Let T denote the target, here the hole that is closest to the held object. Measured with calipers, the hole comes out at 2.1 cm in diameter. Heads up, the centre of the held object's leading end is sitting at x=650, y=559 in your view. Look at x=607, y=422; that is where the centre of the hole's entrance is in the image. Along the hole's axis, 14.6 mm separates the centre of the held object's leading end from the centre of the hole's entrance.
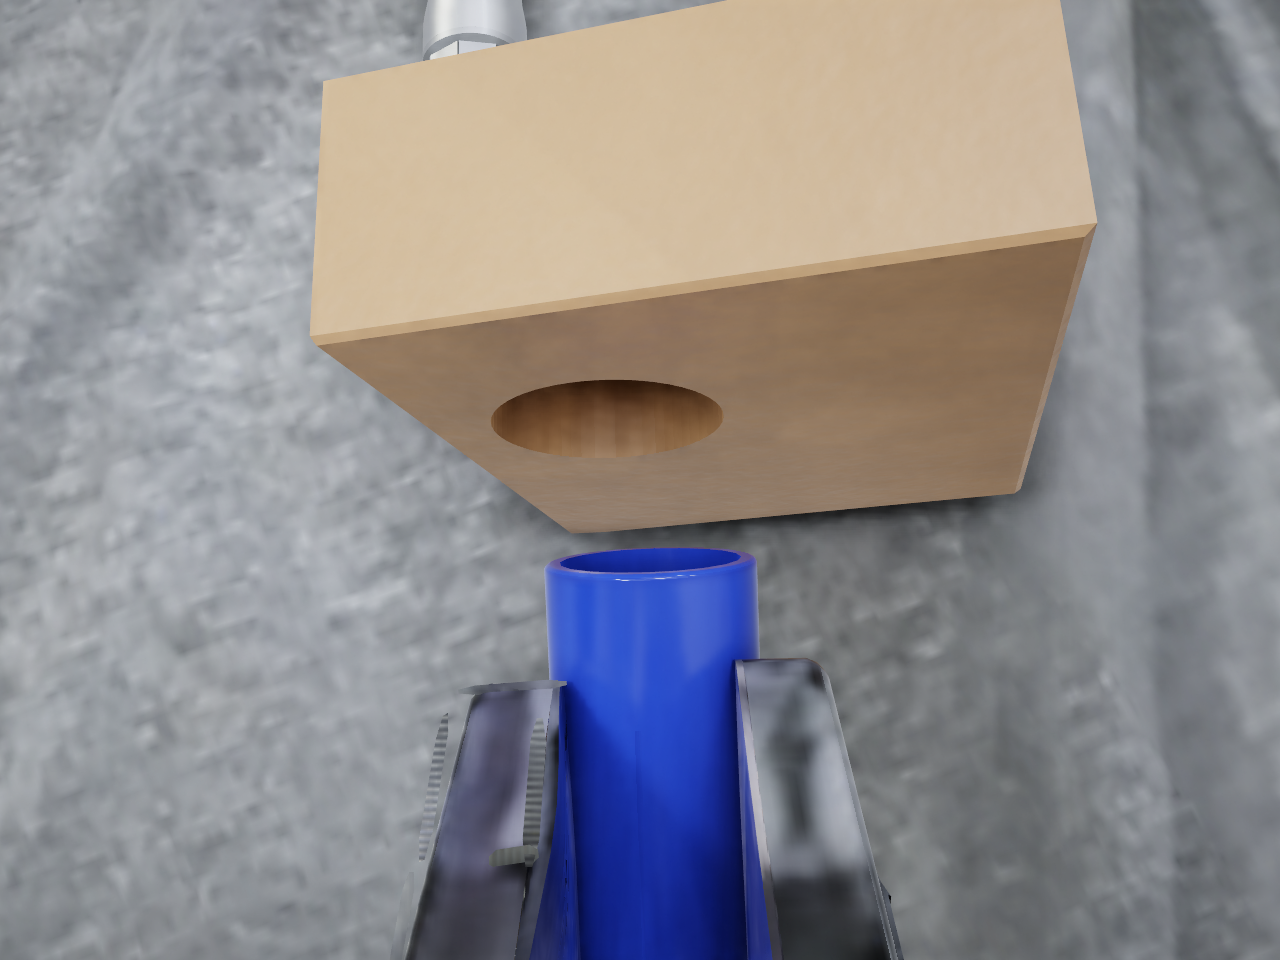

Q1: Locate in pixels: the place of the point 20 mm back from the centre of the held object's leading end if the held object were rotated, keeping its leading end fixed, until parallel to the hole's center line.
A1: x=660, y=821
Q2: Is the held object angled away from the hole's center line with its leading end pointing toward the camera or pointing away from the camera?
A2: toward
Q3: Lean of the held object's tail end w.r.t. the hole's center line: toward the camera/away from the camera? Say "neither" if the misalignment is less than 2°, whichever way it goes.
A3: away
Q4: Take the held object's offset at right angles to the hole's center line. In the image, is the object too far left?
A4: No
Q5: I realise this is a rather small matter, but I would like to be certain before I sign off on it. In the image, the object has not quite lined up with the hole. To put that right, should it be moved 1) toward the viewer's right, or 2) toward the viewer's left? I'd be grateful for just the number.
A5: 2
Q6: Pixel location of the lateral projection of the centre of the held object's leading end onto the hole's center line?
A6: x=612, y=581
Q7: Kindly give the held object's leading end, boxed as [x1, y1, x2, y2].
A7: [544, 546, 756, 575]
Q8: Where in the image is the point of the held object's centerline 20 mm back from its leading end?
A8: x=659, y=805
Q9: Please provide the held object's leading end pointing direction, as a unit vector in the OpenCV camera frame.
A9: [-0.04, -1.00, -0.06]
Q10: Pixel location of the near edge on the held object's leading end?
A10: x=653, y=574
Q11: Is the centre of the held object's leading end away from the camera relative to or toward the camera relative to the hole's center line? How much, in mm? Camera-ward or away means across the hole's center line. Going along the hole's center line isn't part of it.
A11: 8 mm toward
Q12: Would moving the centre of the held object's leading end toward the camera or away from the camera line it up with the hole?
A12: away
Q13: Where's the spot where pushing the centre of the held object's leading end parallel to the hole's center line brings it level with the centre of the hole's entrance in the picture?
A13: x=643, y=388
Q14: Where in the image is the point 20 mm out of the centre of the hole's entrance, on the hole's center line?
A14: x=613, y=643
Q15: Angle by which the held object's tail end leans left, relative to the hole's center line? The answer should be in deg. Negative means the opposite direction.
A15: 0
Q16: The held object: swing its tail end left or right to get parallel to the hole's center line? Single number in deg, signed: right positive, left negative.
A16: 0
